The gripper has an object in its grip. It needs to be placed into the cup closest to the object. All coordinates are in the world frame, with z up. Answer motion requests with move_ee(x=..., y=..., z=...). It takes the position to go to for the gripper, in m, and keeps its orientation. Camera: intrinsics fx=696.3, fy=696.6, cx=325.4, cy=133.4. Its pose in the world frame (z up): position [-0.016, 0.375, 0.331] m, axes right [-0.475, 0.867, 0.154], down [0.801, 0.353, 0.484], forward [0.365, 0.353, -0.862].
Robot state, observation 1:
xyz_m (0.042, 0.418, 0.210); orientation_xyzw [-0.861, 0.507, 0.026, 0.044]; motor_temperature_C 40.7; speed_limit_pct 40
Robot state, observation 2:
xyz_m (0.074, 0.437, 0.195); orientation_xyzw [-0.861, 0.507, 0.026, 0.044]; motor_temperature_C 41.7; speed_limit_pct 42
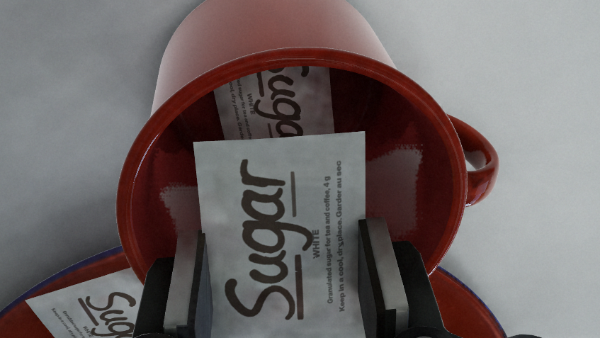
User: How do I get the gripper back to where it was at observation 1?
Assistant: move_ee(x=0.042, y=0.418, z=0.210)
